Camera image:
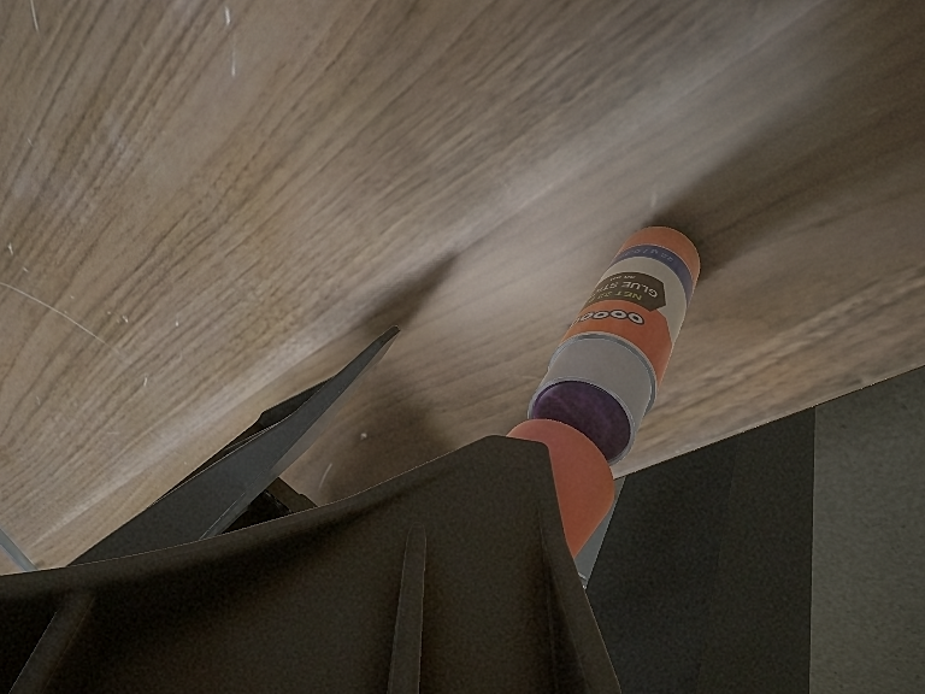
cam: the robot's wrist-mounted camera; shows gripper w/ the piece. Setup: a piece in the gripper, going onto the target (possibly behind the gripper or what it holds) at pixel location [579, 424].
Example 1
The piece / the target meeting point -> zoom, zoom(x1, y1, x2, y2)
zoom(450, 320, 720, 590)
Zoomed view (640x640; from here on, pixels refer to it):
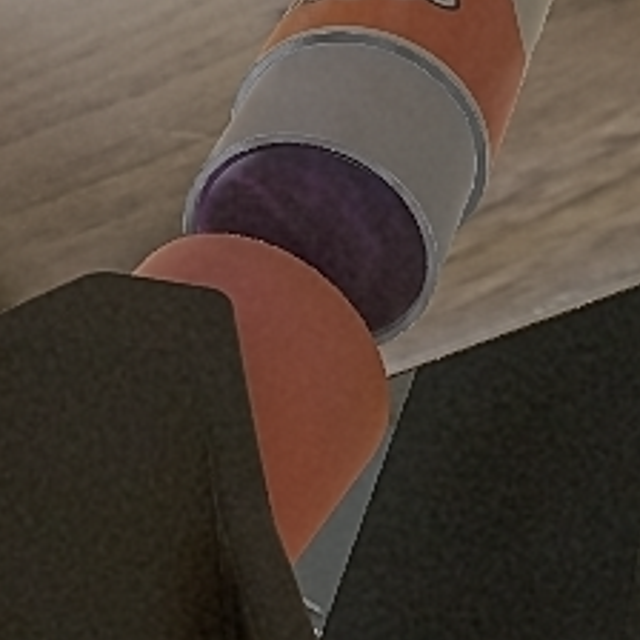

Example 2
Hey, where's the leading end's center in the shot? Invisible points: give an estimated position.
[252, 362]

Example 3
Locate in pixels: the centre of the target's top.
[306, 247]

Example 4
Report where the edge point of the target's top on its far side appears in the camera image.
[262, 337]

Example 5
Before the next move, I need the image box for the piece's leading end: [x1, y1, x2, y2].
[124, 232, 390, 486]

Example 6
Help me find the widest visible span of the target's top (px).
266

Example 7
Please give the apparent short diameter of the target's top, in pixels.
207

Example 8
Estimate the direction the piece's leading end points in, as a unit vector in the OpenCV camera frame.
[0.54, -0.39, 0.74]

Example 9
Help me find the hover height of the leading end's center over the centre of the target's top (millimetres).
9.2

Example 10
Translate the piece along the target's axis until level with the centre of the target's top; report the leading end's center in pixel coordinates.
[279, 305]

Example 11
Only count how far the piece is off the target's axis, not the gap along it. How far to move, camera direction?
7.8 mm toward the camera.

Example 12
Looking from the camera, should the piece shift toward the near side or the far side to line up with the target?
Near side

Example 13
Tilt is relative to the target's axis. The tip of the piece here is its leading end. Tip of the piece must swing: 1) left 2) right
1
